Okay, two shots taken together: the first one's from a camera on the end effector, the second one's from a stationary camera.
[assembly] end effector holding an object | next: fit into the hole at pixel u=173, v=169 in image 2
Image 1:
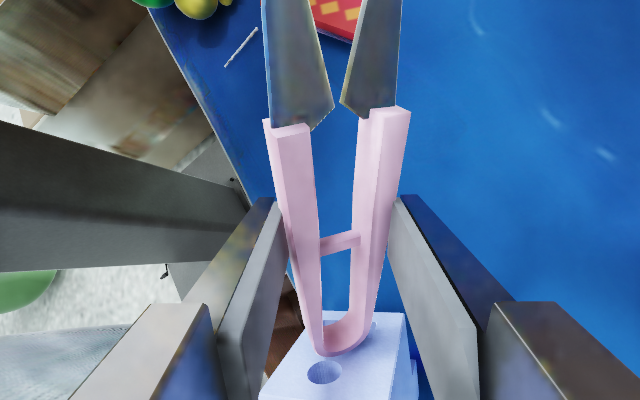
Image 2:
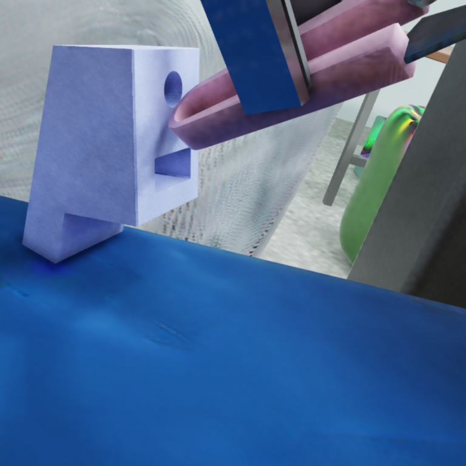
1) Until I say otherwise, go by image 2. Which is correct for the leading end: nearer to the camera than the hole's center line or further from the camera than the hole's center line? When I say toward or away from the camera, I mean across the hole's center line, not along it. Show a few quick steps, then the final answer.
Image 2: leading end at (181, 124), hole at (173, 169)
Image 1: leading end at (337, 341), hole at (345, 328)
Let g be the gap along the axis, d the offset away from image 2's camera, and s the offset downward in image 2
s ≈ -13.9 mm
In image 2 it looks 0.6 mm out along the axis: 0.87 g + 0.5 d + 0.02 s = 0.6
In image 1 it looks -3.5 mm across the axis (right is positive): -0.85 d + 0.53 s = -3.5
Solving: g = 3.6 mm, d = -4.5 mm
So: Nearer

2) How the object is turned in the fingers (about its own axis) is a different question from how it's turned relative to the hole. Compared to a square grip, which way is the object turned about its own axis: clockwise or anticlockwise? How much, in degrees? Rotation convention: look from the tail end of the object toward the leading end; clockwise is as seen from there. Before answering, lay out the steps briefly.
Across its leading end, its midline runs from (170, 113) to (192, 135)
Square in the fingers, that would run from (173, 110) to (189, 138)
So it's rolled about 22° anticlockwise
So: 22° anticlockwise

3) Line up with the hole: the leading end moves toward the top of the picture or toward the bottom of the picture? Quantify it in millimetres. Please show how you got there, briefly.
Leading end at (181, 124), hole at (173, 169)
Gap along the axis ≈ 3.7 mm
Pushed straight in, it lands at (171, 123)
Its miss has a component of 45.1 px toward the top of the picture
Scale that way ≈ 3.23 px/mm
Offset = 45.1 / 3.23 = 14.0 mm
So: 14.0 mm down

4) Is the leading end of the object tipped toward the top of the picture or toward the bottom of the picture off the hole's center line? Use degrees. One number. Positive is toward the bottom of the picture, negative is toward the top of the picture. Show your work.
Leading end at (181, 124)
50 mm back along its center line: (312, 64)
If it were straight, that would be at (342, 141)
The difference has a component of 67.7 px toward the top of the picture
At about 3.99 px/mm, that's 67.7 / 3.99 = 17.0 mm
Its tail end leans asin(17.0 / 50) = 20° that way, so its leading end points toward the bottom of the picture
So: 20

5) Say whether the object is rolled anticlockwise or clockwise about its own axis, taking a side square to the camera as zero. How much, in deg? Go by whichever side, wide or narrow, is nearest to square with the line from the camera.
29° anticlockwise

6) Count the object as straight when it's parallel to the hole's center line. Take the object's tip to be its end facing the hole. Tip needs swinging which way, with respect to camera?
Toward the camera.

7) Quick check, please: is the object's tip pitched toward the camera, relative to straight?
No

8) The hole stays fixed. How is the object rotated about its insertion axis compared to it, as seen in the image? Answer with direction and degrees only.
counterclockwise 38 degrees

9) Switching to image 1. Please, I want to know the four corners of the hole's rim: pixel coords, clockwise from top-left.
(323, 319), (377, 322), (371, 338), (313, 334)

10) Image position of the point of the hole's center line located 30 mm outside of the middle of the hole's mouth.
(334, 252)

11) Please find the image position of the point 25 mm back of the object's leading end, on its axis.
(337, 292)

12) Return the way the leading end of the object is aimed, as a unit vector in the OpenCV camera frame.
[0.03, 0.83, 0.56]

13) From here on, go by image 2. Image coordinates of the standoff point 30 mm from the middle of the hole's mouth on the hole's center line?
(260, 181)

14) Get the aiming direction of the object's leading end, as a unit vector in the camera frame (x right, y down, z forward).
[-0.70, 0.16, 0.70]

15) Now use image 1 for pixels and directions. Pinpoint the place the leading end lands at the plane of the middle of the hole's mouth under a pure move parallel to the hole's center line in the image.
(338, 352)

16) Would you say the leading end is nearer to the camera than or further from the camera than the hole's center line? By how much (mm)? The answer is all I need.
14.2 mm nearer

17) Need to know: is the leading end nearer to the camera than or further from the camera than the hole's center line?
Nearer
